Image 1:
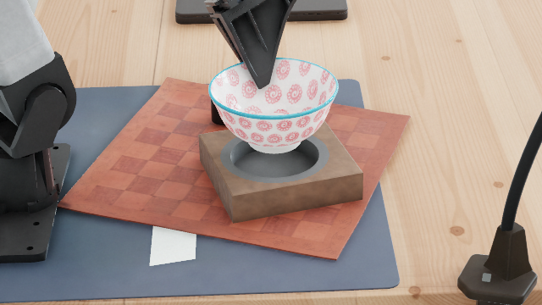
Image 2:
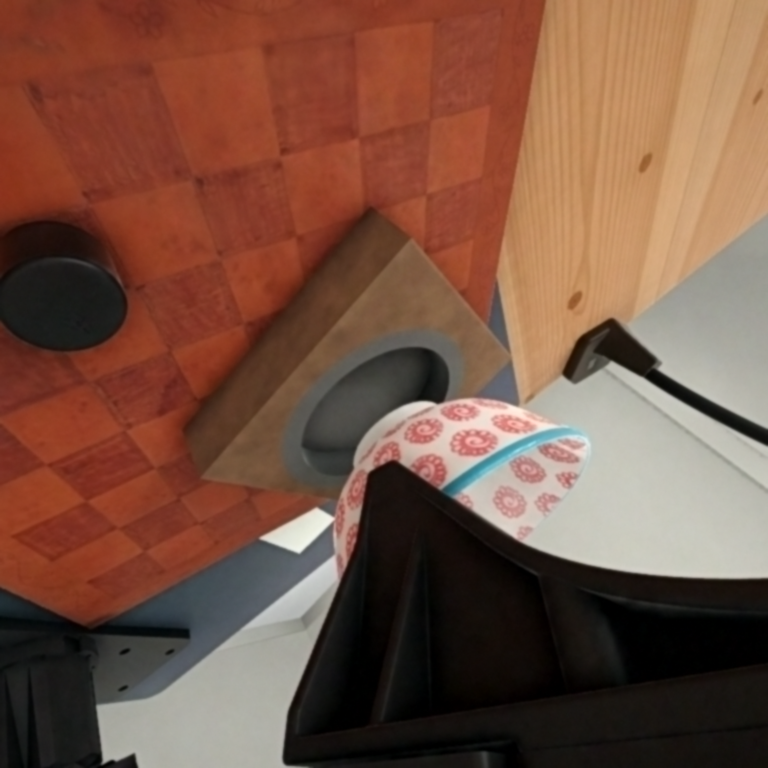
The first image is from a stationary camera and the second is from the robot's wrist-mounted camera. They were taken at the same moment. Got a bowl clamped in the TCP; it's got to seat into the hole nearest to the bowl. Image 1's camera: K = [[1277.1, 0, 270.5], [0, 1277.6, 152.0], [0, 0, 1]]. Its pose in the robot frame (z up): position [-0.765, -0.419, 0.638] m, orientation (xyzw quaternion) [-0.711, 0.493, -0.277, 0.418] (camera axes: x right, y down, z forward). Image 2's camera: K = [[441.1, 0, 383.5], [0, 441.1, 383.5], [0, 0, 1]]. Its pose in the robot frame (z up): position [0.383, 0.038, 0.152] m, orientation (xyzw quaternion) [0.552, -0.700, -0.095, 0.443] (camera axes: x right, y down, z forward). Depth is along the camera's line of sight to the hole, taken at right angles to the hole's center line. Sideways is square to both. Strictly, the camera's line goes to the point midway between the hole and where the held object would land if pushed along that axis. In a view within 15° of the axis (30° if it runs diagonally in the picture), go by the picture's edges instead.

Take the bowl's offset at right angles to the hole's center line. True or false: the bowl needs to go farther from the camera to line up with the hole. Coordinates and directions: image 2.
False

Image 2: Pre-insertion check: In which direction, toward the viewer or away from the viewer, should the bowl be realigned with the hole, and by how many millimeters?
Toward the viewer, 1.4 mm

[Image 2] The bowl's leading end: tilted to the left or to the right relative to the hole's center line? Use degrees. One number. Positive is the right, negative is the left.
0.5

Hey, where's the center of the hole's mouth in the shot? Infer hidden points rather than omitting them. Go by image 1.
[274, 154]

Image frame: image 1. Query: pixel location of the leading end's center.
[274, 140]

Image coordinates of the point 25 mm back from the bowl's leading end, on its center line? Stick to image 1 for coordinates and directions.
[274, 117]

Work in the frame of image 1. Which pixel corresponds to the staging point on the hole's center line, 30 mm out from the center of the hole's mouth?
[274, 127]

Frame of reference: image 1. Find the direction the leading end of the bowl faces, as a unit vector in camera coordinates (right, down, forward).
[0.03, 0.87, 0.50]

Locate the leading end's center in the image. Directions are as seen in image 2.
[398, 439]

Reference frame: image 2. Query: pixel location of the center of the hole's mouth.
[380, 416]

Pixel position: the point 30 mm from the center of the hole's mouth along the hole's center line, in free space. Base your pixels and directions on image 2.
[414, 460]

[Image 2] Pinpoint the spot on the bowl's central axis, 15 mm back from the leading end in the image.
[416, 462]

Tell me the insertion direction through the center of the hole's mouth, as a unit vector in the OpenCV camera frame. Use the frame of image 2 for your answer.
[-0.52, -0.62, 0.59]

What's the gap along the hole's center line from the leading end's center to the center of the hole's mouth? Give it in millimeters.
15.9 mm

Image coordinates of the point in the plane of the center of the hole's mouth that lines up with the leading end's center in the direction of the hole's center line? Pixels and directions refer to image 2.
[381, 417]

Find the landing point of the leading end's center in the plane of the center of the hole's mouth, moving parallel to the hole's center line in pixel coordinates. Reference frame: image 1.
[275, 155]

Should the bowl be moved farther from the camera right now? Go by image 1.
Yes

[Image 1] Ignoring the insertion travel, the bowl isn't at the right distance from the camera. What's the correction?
Move it farther from the camera.
